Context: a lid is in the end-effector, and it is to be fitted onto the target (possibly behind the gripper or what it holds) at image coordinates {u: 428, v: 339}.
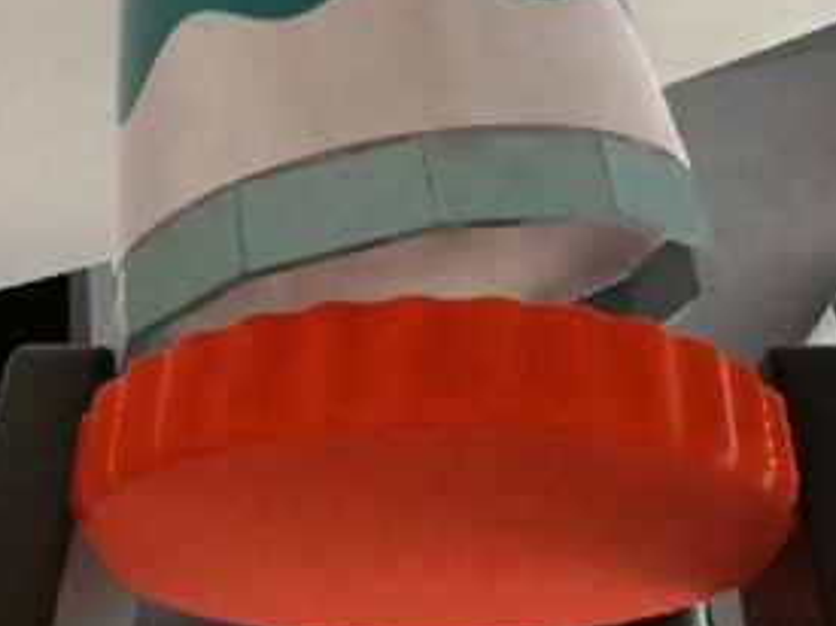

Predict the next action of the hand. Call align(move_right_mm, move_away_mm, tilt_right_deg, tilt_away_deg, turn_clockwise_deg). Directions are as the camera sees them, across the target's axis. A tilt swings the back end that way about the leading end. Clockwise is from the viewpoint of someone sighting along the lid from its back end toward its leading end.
align(0.7, -3.5, 10, 10, 0)

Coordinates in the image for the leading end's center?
(438, 451)

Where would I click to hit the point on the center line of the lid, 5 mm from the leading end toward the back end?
(438, 518)

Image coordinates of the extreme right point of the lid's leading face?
(786, 440)

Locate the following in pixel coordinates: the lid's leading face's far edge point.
(449, 553)

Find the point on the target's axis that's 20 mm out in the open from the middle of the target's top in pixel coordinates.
(478, 619)

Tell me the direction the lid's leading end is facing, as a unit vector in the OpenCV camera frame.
[-0.02, -0.81, 0.58]

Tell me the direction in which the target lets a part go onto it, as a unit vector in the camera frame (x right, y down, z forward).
[-0.19, -0.88, 0.43]

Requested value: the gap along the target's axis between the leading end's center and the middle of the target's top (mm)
8 mm

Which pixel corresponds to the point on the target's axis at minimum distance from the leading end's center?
(446, 440)

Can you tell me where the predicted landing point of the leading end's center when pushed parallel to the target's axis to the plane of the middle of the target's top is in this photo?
(421, 353)

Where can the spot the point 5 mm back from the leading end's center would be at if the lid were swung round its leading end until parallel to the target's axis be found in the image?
(450, 519)

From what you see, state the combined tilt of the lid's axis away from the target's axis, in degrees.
14°
